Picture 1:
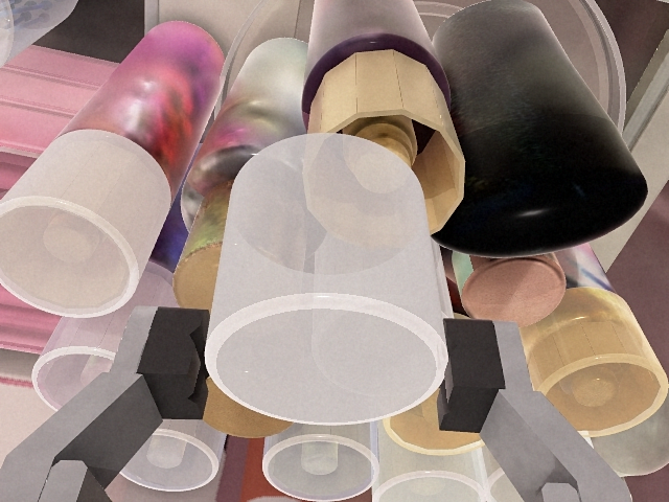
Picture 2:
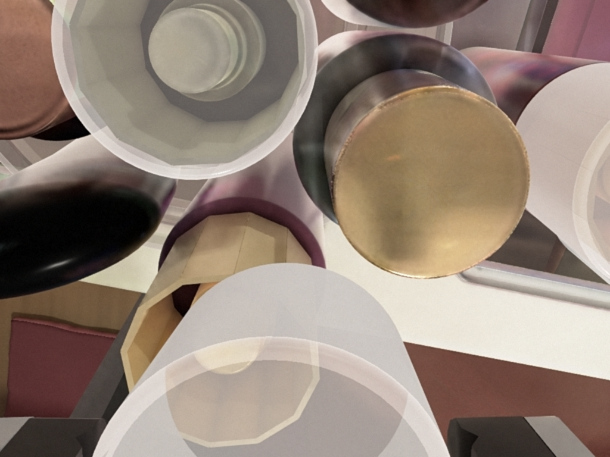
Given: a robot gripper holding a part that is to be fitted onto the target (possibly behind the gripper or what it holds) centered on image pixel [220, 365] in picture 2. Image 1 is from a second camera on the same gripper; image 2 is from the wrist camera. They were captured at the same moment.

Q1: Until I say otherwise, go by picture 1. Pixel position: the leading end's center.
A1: (327, 212)
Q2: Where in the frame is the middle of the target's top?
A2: (383, 185)
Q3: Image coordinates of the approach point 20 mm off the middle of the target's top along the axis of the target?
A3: (387, 229)
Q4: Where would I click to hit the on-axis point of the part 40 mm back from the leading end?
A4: (323, 347)
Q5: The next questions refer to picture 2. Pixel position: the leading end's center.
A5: (287, 381)
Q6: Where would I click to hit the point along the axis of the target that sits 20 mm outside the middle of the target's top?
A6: (207, 422)
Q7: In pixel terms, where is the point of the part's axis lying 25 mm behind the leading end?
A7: (282, 443)
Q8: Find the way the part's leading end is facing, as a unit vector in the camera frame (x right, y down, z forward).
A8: [0.00, -0.14, 0.99]
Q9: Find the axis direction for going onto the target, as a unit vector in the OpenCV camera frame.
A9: [-0.01, -0.32, 0.95]
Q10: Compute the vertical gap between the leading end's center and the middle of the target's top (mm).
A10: 9.7 mm
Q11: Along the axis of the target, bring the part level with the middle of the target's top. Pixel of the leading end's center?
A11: (288, 356)
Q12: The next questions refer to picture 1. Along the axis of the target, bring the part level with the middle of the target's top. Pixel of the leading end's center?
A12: (328, 191)
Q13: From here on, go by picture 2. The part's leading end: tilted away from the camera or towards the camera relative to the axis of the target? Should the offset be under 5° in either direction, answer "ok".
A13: away
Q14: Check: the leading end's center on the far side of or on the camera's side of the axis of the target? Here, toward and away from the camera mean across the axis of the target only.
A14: camera's side
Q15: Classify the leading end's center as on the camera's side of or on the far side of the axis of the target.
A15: camera's side
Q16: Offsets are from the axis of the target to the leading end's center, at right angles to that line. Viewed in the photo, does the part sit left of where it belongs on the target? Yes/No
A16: No
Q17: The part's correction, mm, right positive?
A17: -14.1 mm
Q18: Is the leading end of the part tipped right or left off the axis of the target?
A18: right
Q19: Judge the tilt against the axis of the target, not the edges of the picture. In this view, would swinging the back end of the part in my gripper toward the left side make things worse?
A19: Yes
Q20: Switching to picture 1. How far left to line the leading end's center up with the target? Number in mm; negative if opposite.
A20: -14.6
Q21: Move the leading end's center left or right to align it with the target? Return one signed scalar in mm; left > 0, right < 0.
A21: -14.6
